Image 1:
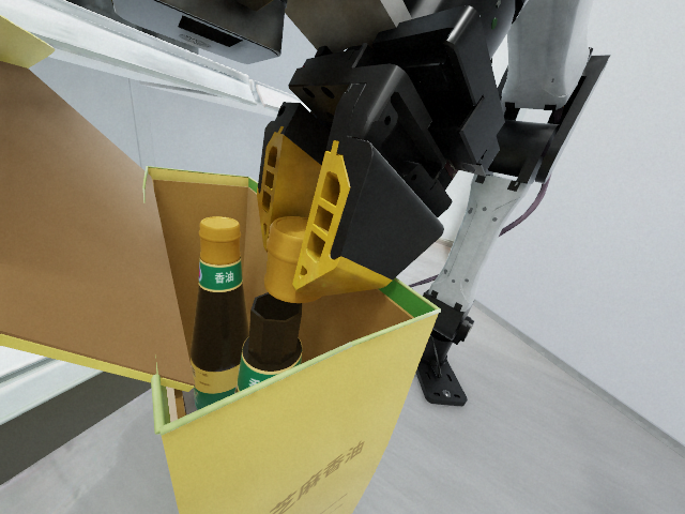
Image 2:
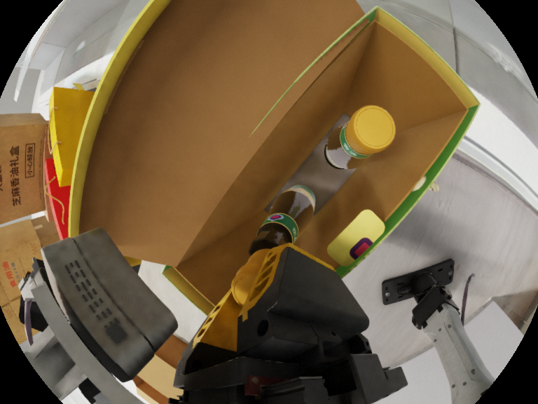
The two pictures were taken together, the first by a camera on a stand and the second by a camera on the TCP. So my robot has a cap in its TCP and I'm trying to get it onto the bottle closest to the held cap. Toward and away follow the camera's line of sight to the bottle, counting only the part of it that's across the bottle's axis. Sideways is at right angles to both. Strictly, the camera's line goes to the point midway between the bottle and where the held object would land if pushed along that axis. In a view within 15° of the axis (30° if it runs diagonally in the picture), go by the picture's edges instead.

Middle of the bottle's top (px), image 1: [278, 305]
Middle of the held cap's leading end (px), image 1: [296, 284]
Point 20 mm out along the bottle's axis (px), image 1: [281, 274]
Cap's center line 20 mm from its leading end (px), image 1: [300, 251]
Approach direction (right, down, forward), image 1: [-0.19, 0.89, 0.41]
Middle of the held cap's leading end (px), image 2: [269, 269]
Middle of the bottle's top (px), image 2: [264, 254]
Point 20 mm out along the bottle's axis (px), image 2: [256, 265]
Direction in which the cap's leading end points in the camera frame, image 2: [0.28, -0.19, 0.94]
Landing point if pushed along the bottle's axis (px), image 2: [273, 262]
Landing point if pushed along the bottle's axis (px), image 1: [293, 301]
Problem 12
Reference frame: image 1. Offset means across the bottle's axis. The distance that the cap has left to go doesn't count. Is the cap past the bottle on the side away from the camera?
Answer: Yes
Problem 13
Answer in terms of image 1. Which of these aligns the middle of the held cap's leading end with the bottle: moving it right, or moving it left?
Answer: Left
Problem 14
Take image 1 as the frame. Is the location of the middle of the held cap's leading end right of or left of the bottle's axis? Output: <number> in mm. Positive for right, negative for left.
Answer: 8.3
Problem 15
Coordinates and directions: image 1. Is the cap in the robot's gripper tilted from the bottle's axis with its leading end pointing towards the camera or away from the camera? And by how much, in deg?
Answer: 1° away
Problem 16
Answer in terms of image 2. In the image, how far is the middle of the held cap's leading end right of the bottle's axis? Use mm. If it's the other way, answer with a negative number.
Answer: 9.2
